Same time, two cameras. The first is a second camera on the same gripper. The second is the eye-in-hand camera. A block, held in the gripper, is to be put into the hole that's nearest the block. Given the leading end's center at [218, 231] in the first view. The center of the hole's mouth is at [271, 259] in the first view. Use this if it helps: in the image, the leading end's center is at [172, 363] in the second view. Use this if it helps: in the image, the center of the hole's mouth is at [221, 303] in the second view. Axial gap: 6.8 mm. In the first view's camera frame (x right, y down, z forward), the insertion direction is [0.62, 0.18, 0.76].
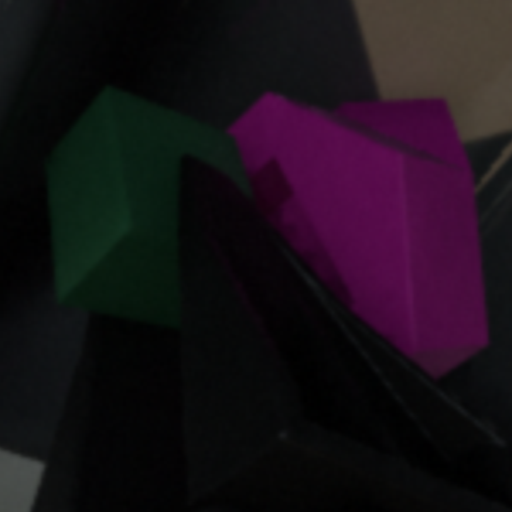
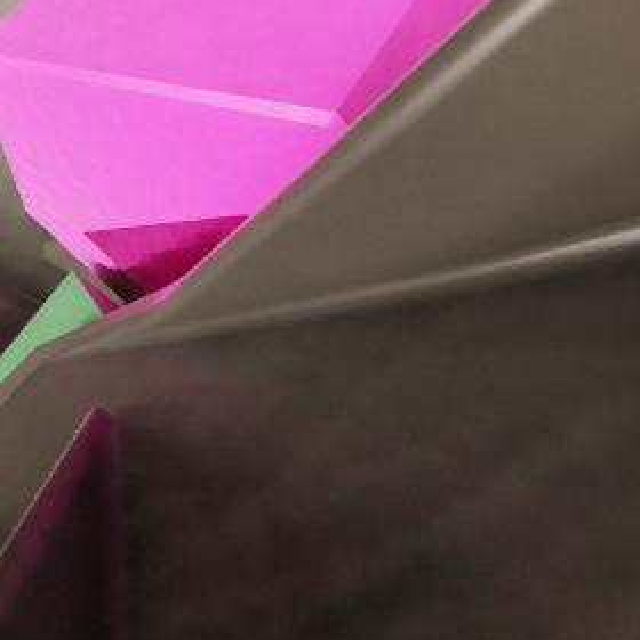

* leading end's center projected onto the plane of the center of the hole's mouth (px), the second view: [201, 321]
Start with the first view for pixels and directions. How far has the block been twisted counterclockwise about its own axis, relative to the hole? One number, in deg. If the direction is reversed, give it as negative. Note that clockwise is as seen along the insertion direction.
-1
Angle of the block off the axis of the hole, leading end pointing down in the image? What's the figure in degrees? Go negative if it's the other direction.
10
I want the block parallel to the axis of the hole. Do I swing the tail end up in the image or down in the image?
down
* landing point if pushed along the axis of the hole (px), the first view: [237, 233]
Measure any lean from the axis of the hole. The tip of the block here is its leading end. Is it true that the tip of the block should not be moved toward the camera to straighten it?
Yes
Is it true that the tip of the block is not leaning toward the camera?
No
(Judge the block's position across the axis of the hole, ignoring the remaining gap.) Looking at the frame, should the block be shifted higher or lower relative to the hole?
Lower
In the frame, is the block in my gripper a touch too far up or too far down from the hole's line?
up
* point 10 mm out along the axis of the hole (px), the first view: [244, 258]
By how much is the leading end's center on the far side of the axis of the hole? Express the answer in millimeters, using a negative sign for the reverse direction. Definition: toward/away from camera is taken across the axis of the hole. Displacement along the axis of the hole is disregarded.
10.5
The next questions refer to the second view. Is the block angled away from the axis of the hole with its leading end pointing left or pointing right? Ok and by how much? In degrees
right, 4°
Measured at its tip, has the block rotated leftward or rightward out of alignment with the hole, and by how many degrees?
Rightward, 4°
